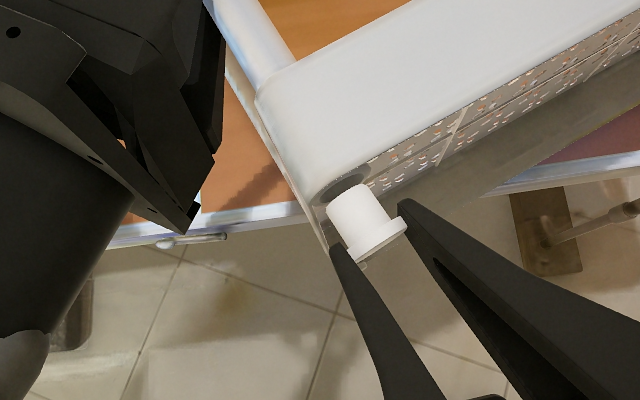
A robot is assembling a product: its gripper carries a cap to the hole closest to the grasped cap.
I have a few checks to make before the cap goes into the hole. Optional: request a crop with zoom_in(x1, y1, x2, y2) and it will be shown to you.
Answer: zoom_in(290, 140, 400, 250)
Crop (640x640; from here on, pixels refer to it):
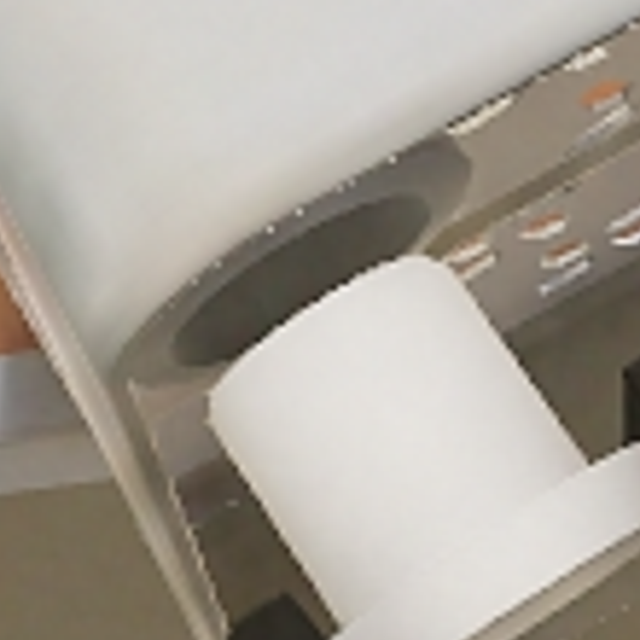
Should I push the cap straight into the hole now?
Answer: Not yet. Swing the cap's tail end 3 degrees left and 3 degrees to the near side, pivoting on its leading end. Then push it straight in.
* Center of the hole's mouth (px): [301, 280]
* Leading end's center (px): [319, 330]
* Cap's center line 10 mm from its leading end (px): [441, 513]
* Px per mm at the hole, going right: 21.8
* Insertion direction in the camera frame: [-0.49, -0.83, 0.26]
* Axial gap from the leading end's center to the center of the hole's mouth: 3 mm
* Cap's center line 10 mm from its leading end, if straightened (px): [431, 517]
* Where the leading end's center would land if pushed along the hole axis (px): [291, 284]
